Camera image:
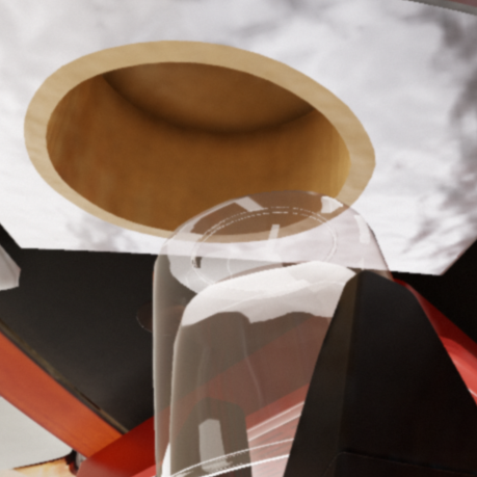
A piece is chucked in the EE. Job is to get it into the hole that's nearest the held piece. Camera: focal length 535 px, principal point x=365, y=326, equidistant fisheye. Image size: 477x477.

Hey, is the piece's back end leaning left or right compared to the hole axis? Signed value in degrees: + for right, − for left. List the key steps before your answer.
Leading end at x=267, y=250
30 mm back along its center line: x=290, y=386
If it were straight, that would be at x=259, y=393
The difference has a component of 28.5 px right
At about 5.24 px/mm, that's 28.5 / 5.24 = 5.4 mm
Its back end leans asin(5.4 / 30) = 10° that way, so its leading end points left
So: 10

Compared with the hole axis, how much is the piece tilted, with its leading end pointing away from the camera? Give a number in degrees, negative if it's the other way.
9

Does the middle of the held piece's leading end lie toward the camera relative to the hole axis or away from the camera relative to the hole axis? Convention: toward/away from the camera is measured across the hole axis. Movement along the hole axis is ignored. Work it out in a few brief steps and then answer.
Leading end at x=267, y=250, hole at x=194, y=168
Gap along the axis ≈ 5.9 mm
Pushed straight in, it lands at x=269, y=224
Its miss has a component of 48.5 px away from the camera
Scale that way ≈ 2.49 px/mm
Offset = 48.5 / 2.49 = 19.5 mm
So: Away
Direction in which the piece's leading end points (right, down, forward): [-0.22, -0.90, 0.37]
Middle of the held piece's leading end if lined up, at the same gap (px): x=189, y=197
